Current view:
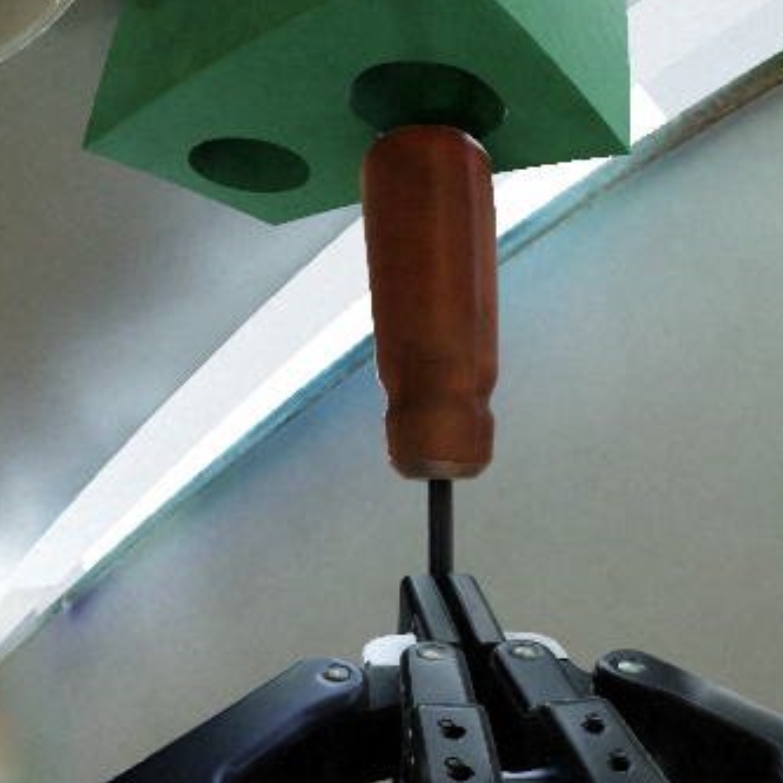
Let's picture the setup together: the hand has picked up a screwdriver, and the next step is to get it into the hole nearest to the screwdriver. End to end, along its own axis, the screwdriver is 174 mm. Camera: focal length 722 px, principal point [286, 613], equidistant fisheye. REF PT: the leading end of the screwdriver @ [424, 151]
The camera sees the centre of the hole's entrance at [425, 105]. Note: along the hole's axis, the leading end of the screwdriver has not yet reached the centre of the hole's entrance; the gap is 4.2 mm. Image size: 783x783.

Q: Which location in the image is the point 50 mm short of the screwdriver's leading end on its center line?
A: [435, 329]

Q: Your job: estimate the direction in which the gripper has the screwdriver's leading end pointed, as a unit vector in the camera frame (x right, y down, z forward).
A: [-0.01, -0.99, -0.11]

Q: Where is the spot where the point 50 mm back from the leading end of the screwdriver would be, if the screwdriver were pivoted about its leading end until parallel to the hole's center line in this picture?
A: [402, 327]

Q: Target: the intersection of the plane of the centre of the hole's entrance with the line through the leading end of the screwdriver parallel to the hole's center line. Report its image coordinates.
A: [425, 138]

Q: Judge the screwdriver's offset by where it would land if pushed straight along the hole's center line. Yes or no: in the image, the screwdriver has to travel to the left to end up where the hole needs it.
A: Yes

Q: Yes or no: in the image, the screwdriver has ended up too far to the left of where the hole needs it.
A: No

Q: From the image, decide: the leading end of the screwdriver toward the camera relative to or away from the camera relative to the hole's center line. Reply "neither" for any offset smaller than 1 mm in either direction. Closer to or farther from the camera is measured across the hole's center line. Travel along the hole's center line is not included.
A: away

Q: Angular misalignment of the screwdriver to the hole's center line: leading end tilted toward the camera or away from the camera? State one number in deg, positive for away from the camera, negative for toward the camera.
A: 1

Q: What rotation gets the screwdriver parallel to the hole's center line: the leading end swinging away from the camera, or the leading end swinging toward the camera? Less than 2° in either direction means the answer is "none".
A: none

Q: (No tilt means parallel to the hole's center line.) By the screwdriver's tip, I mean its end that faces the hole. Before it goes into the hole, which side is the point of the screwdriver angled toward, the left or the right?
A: It's angled toward the left.

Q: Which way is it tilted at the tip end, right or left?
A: left
